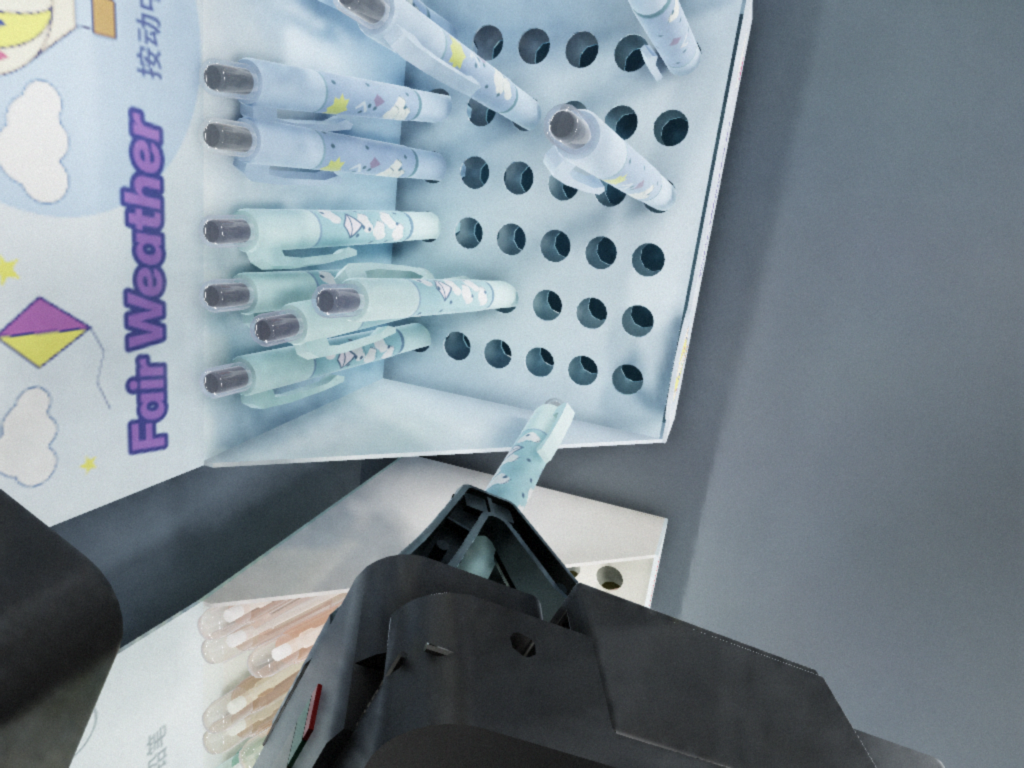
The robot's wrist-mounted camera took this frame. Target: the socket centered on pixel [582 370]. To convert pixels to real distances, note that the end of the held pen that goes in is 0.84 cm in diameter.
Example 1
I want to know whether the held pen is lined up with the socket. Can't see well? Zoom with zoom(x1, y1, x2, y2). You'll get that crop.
zoom(500, 320, 630, 450)
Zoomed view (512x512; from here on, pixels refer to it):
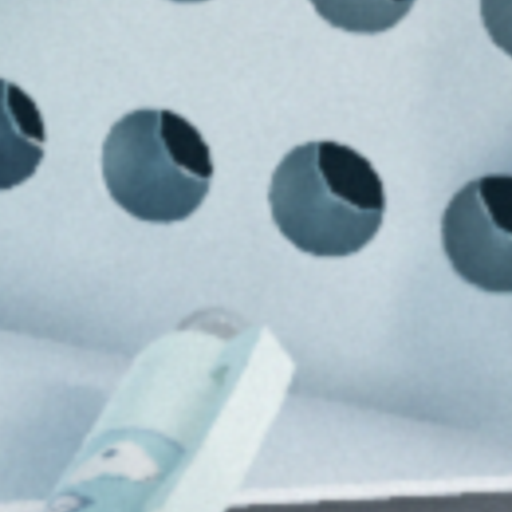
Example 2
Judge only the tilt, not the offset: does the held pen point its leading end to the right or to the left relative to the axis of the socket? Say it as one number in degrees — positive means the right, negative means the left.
-5
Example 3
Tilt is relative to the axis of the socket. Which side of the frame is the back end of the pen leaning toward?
Right
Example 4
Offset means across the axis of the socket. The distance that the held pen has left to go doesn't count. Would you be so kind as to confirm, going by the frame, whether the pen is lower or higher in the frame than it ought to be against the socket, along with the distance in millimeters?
Lower, 9 mm
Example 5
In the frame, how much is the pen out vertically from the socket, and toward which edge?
9 mm, toward the bottom edge
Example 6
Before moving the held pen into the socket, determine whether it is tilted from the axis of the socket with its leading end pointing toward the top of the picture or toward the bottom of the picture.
up
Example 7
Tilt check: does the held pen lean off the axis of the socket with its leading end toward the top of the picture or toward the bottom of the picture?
up
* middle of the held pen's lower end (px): (219, 346)
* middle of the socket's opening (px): (324, 200)
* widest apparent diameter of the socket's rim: 122 px
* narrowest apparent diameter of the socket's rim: 115 px
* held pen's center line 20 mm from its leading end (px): (177, 422)
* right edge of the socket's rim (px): (385, 205)
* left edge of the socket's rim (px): (264, 196)
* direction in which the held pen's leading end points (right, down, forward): [0.23, -0.28, 0.93]
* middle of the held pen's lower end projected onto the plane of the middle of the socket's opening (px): (277, 284)
